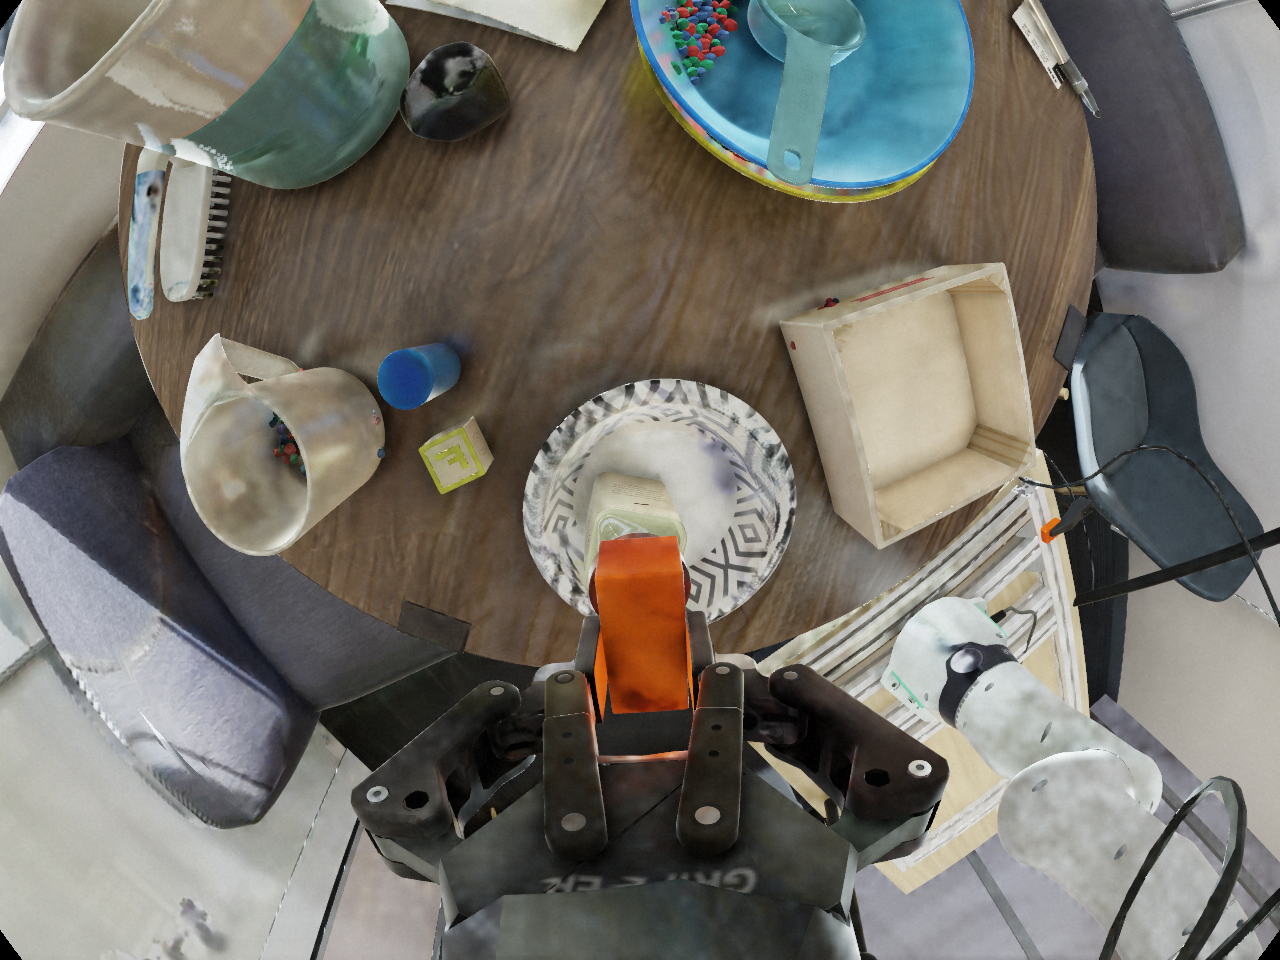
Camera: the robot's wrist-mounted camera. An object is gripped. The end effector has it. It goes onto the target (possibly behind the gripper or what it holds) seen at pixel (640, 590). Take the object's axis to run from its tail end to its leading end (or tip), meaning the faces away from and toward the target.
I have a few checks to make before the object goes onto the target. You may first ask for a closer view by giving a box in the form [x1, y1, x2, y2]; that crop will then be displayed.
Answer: [540, 500, 770, 730]
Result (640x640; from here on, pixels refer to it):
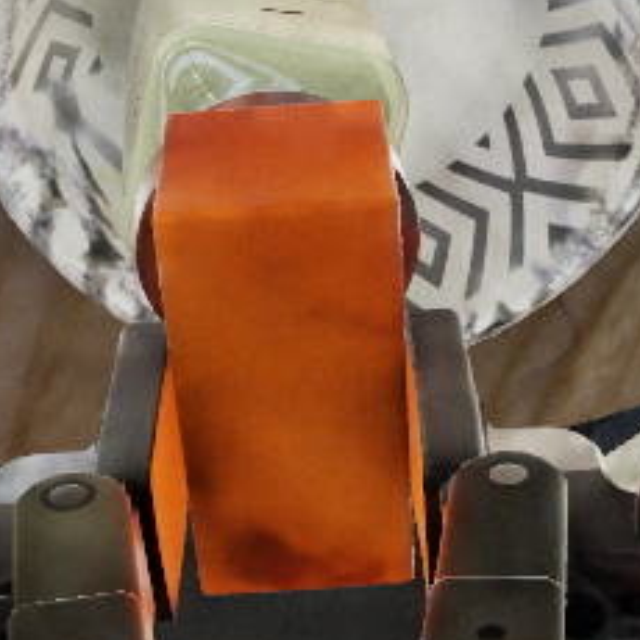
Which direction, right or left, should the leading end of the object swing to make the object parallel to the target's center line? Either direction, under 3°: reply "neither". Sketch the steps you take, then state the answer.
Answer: Leading end at (289, 295)
20 mm back along its center line: (291, 376)
If it were straight, that would be at (305, 373)
The difference has a component of 14.2 px left
At about 7.84 px/mm, that's 14.2 / 7.84 = 1.8 mm
Its tail end leans asin(1.8 / 20) = 5° that way, so its leading end points right
So: Left
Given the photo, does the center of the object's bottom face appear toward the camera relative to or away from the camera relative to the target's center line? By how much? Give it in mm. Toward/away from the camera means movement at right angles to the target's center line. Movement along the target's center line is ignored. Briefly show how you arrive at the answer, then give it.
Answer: Leading end at (289, 295), target at (280, 252)
Gap along the axis ≈ 18.4 mm
Pushed straight on, it lands at (276, 234)
Its miss has a component of 18.5 px toward the camera
Scale that way ≈ 5.77 px/mm
Offset = 18.5 / 5.77 = 3.2 mm
So: Toward, 3.2 mm
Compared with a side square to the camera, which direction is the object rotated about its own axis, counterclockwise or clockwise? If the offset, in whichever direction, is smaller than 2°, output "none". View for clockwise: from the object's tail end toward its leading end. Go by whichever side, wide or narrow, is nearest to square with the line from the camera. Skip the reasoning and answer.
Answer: Counterclockwise
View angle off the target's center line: 29°
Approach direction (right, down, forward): [-0.10, -0.29, 0.95]
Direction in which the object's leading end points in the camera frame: [-0.01, -0.31, 0.95]
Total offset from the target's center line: 3.2 mm
